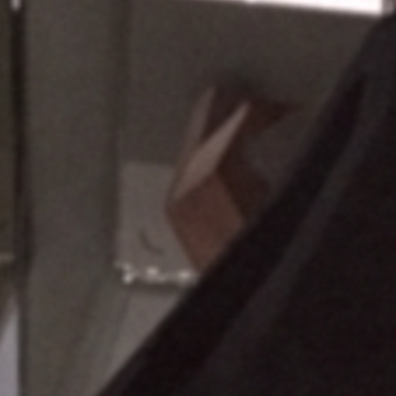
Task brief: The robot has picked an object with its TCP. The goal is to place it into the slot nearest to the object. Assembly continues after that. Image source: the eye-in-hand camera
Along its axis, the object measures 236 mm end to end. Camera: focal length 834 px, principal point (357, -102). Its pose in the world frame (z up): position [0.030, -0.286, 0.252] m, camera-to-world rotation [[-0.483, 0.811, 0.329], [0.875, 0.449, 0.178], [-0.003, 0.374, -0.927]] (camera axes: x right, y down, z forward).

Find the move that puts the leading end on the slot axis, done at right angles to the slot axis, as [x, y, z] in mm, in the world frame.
[-1.5, 3.9, -2.4]

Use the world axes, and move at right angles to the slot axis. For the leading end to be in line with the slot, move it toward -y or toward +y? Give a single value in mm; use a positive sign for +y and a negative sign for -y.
3.9

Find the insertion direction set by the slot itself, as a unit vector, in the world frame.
[0.84, 0.00, -0.54]

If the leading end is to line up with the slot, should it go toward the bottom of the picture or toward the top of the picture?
up
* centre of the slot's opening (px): (291, 170)
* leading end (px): (275, 172)
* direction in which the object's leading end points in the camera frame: [-0.50, 0.58, 0.64]
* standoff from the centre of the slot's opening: 2.7 mm
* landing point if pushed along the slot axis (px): (271, 175)
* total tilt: 11 deg
